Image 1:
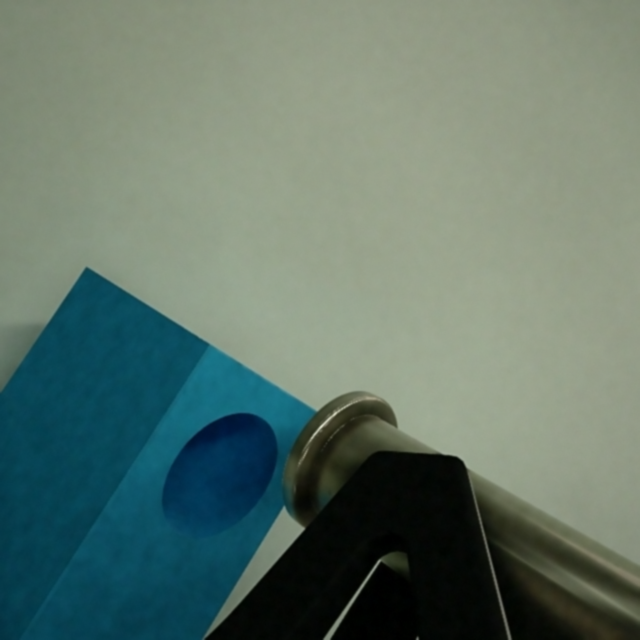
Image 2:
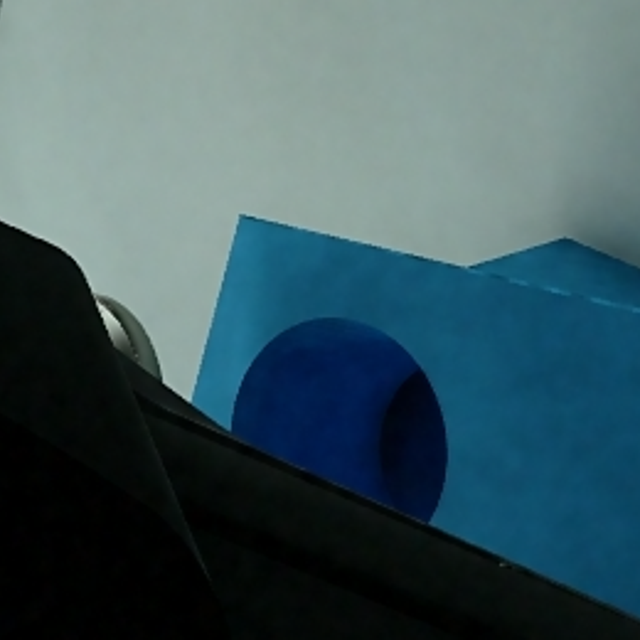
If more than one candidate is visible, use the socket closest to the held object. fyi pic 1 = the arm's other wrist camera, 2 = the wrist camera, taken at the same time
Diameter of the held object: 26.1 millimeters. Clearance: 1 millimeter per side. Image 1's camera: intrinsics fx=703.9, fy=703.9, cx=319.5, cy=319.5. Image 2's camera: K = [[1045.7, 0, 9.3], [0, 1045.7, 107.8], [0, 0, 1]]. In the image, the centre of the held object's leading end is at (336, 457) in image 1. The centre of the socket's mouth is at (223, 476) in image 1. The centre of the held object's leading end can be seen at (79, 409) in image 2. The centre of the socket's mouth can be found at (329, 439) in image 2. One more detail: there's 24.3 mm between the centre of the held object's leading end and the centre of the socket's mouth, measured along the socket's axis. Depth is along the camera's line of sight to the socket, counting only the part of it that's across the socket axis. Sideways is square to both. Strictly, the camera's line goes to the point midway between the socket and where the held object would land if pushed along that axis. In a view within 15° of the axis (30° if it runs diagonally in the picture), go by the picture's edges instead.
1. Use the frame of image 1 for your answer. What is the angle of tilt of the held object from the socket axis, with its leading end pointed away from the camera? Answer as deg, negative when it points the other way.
0
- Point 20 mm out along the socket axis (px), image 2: (221, 426)
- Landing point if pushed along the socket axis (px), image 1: (254, 401)
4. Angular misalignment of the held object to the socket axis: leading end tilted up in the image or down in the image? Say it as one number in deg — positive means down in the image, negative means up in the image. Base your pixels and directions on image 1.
1
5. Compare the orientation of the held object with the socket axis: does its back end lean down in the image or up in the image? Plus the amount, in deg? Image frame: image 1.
1° up
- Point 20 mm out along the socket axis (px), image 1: (285, 528)
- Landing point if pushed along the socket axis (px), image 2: (214, 426)
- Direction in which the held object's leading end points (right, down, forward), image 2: [0.75, 0.27, 0.60]
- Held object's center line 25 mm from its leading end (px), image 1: (448, 530)
